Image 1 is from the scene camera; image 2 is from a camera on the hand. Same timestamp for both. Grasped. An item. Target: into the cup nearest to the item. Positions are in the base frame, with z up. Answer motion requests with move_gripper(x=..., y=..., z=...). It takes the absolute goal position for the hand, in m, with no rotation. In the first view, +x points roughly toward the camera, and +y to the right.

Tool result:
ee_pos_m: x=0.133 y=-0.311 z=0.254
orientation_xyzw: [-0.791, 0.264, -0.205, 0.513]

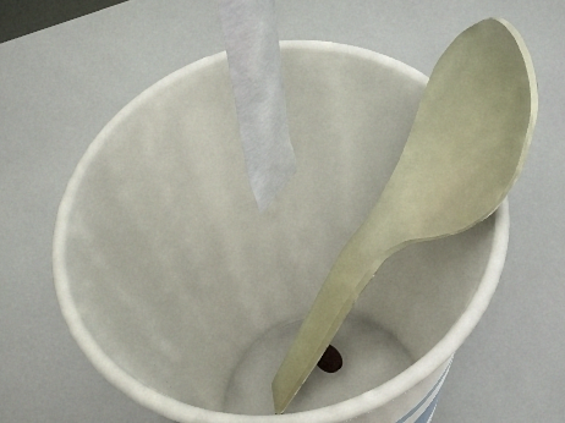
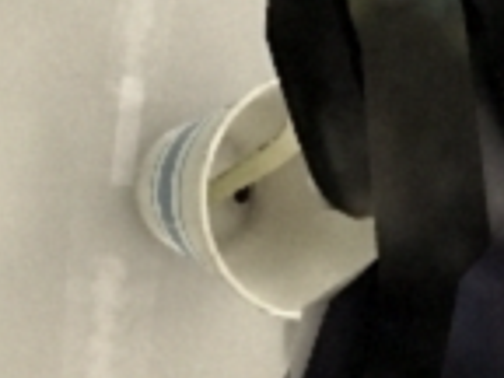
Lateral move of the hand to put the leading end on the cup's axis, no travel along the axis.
move_gripper(x=0.134, y=-0.311, z=0.254)
